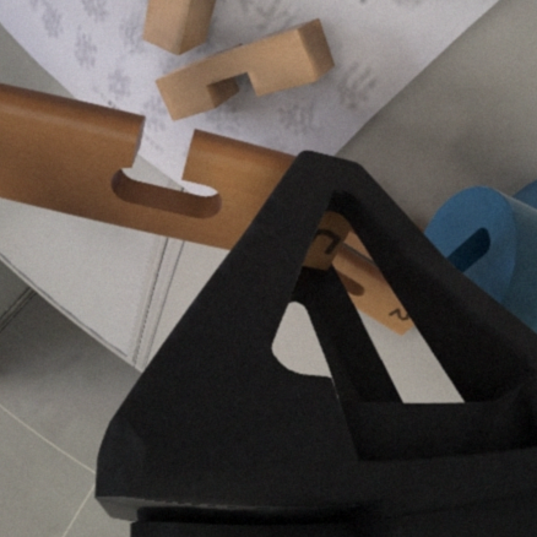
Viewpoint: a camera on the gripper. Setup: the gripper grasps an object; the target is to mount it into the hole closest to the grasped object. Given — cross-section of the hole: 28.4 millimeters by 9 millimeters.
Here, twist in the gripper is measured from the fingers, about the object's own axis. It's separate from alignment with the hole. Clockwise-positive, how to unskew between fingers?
+7°
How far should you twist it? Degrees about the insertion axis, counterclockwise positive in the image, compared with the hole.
-11
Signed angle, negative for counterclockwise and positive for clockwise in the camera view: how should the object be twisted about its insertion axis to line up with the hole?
11°
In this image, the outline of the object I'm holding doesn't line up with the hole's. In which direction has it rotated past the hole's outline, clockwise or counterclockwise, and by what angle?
Counterclockwise, 11°.
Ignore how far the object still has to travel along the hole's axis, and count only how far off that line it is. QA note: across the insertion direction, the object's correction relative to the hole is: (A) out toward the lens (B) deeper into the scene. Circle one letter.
B
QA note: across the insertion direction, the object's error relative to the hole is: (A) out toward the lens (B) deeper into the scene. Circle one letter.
A
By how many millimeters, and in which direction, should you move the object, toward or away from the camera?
5 mm away from the camera
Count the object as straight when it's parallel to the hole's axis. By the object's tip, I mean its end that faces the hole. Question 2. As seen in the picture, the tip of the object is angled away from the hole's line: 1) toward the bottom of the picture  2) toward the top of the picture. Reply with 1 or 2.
2
